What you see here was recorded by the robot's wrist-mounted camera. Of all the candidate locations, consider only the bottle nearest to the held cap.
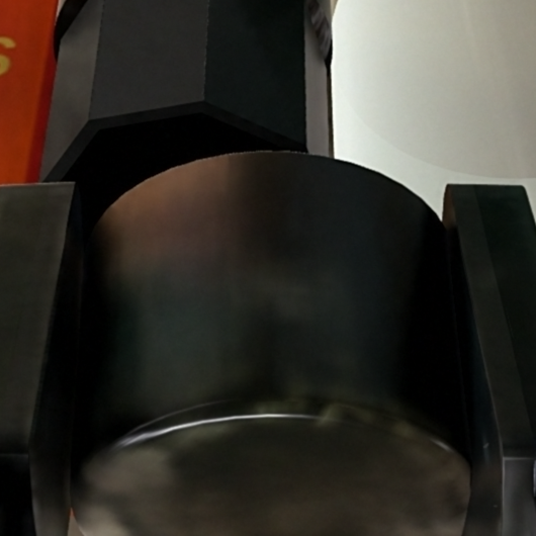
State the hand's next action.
Swing the held cap's tail end 4° toward the camera, pivoting on its leading end. Shift the held cap 8.0 mm left. Then guide it straight on.
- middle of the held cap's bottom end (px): [267, 267]
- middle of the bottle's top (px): [184, 204]
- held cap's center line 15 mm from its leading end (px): [270, 412]
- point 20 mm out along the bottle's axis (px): [173, 377]
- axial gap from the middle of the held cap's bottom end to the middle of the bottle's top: 7.9 mm
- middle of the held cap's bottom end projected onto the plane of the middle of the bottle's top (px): [268, 202]
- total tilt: 4°
